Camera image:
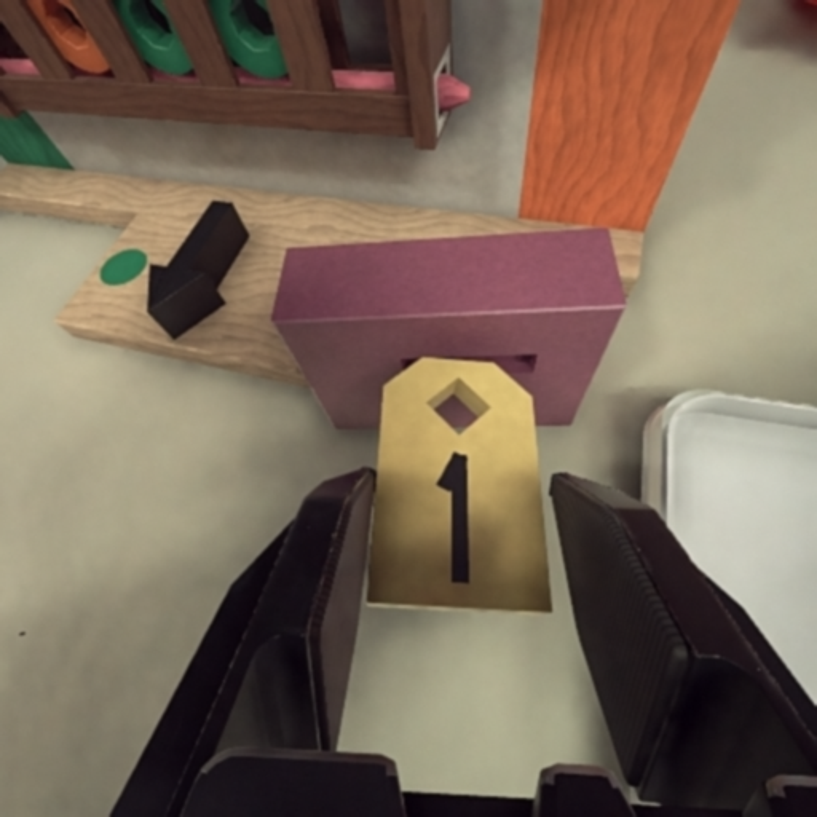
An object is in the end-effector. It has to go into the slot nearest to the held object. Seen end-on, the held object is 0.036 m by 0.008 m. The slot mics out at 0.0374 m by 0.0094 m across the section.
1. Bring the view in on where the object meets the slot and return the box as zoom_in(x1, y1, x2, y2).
zoom_in(230, 210, 740, 720)
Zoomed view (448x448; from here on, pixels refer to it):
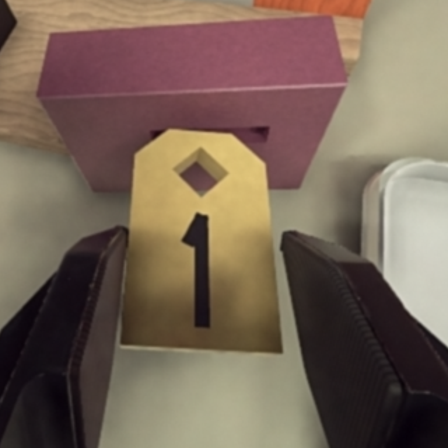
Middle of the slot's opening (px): (208, 136)
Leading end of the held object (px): (198, 138)
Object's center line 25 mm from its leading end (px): (198, 218)
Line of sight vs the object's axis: 57°
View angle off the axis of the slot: 57°
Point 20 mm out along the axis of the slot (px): (210, 193)
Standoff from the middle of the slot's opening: 7 mm
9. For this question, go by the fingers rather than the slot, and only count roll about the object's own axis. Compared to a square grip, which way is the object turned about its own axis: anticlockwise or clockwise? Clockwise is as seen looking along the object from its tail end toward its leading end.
Clockwise
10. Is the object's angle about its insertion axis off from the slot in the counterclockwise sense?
No.
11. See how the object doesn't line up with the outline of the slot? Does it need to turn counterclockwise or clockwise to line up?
counterclockwise
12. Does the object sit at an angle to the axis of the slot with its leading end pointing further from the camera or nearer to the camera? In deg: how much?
0°
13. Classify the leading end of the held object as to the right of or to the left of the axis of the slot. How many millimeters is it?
Left, 3 mm
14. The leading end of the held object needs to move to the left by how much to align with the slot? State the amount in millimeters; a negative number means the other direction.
-3
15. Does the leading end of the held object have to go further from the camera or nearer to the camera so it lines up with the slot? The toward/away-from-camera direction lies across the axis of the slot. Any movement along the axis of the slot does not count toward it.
Further
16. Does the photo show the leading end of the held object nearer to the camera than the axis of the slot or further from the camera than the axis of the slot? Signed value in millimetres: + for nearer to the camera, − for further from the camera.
11
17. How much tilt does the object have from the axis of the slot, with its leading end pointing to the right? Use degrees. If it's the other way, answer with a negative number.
0
